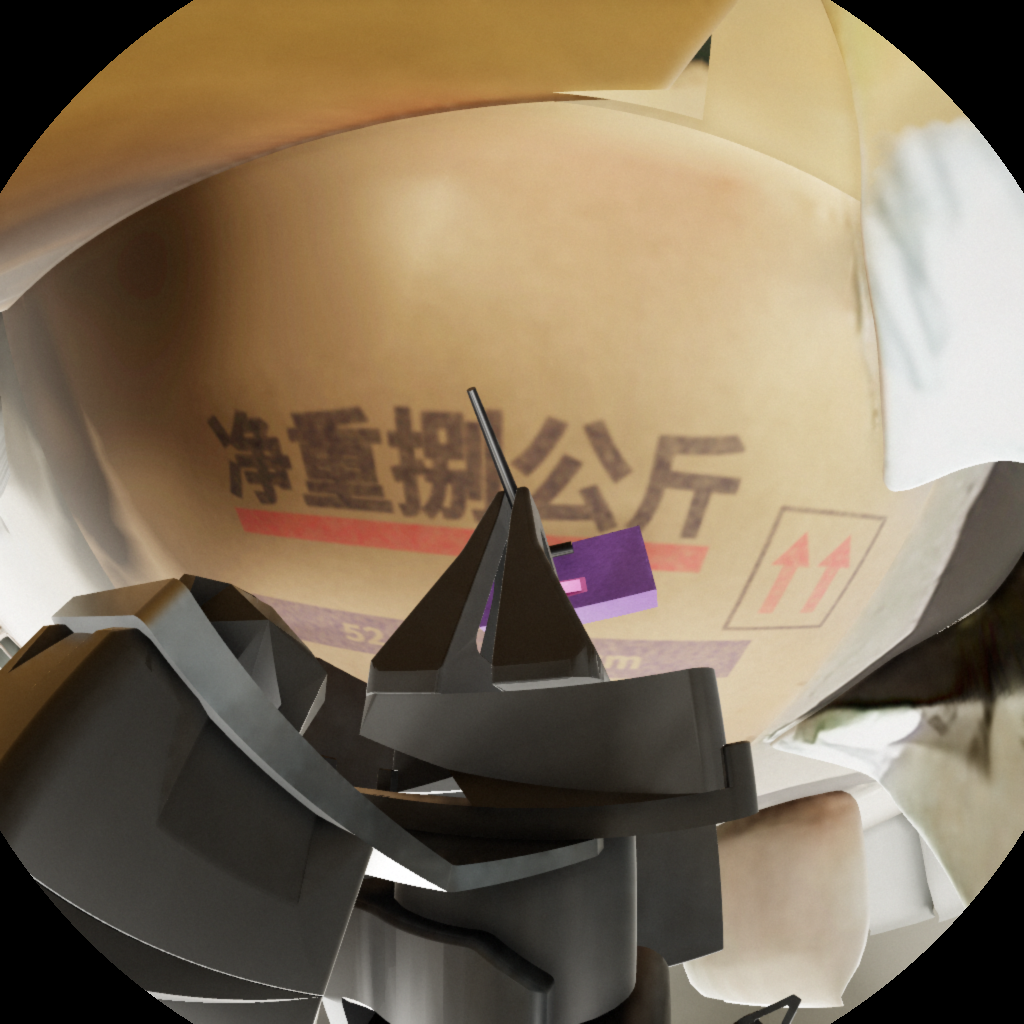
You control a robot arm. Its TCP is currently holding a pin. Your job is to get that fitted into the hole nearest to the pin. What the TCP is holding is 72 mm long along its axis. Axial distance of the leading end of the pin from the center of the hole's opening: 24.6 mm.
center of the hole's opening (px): x=547, y=592
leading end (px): x=538, y=559
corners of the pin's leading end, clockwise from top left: x=504, y=562, x=573, y=547, x=574, y=555, x=503, y=570
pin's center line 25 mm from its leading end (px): x=519, y=511
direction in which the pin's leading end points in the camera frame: [0.30, 0.74, 0.61]
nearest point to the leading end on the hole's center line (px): x=531, y=568
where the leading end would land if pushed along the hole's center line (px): x=554, y=583

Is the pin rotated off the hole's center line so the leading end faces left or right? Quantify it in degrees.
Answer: left, 1°

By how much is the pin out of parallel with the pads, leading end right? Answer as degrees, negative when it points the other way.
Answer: 0

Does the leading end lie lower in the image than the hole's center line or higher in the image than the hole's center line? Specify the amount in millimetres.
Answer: higher, 3.8 mm

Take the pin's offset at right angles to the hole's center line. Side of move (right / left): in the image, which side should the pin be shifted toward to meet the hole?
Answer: Left

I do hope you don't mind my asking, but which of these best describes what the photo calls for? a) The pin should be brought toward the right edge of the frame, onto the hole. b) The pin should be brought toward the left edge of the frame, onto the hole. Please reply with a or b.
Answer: b

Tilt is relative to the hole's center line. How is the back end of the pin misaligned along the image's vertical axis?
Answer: Tilted up

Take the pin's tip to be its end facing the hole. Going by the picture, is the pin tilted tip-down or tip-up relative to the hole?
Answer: tip-down
